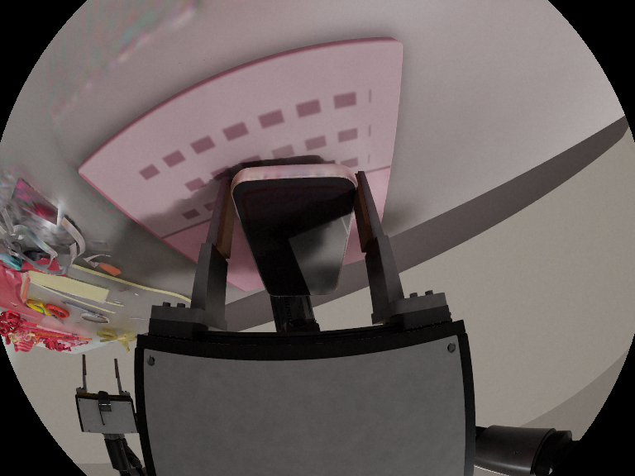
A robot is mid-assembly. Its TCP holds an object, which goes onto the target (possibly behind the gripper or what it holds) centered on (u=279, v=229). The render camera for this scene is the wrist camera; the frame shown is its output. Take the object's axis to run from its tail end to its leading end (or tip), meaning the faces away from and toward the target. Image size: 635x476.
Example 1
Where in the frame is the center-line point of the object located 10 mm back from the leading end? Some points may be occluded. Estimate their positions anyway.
(298, 254)

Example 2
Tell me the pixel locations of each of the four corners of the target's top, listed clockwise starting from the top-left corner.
(75, 172), (404, 40), (374, 256), (243, 292)

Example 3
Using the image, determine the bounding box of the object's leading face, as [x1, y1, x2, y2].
[230, 162, 356, 286]

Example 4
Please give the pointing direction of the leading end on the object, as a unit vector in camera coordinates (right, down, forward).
[-0.07, -0.80, 0.60]

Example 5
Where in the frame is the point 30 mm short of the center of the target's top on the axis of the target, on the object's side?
(284, 258)

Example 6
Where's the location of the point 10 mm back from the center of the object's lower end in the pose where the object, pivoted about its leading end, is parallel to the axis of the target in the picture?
(300, 255)

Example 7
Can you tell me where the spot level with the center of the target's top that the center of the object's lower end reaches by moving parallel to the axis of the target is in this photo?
(292, 220)

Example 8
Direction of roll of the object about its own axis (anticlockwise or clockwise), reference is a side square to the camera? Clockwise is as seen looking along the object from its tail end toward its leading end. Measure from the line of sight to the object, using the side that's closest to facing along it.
anticlockwise

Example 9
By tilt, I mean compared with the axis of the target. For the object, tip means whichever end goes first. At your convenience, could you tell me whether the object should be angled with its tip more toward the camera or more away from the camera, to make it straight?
Toward

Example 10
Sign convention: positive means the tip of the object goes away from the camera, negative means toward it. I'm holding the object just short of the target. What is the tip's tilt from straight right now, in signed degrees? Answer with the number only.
8

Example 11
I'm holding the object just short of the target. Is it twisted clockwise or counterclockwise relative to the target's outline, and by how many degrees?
Clockwise, 11 degrees.

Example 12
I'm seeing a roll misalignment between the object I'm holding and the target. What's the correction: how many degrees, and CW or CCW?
11° CCW

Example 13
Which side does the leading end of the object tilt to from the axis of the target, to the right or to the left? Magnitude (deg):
10° right

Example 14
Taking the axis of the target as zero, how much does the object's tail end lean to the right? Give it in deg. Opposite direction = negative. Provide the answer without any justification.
-10

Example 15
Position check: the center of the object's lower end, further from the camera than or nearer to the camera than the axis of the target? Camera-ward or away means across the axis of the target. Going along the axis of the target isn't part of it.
nearer

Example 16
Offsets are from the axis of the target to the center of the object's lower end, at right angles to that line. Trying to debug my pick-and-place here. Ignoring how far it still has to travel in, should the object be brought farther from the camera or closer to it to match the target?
Farther

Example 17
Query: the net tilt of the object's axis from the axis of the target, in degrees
13
